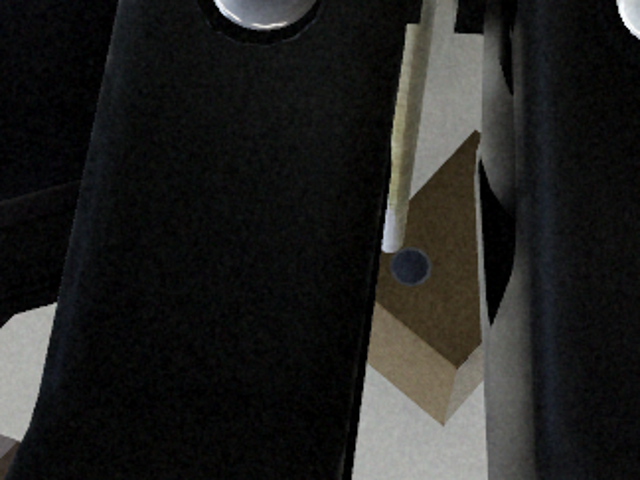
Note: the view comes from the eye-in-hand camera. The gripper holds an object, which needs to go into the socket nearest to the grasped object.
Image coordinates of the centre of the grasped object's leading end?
(390, 240)

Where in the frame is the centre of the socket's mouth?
(410, 266)

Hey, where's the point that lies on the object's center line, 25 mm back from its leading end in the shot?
(394, 197)

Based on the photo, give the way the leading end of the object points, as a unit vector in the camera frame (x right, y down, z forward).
[0.00, 0.27, 0.96]

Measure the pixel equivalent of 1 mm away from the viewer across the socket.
5.3

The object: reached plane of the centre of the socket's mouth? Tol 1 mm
No

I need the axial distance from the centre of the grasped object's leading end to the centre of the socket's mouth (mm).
20.7

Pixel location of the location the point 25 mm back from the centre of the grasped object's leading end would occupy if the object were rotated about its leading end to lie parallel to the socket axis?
(396, 180)

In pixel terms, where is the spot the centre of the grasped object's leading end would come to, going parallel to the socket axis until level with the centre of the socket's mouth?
(386, 282)

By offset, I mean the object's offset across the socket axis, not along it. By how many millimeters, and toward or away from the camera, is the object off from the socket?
3.5 mm toward the camera.

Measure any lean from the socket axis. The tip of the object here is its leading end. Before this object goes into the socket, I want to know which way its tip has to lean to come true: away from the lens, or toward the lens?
Toward the lens

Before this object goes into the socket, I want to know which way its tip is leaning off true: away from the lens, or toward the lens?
Away from the lens

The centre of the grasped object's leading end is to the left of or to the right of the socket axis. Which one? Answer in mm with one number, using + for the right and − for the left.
-3.9

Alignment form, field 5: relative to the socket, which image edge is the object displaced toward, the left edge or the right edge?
Left edge

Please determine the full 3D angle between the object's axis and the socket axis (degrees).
6
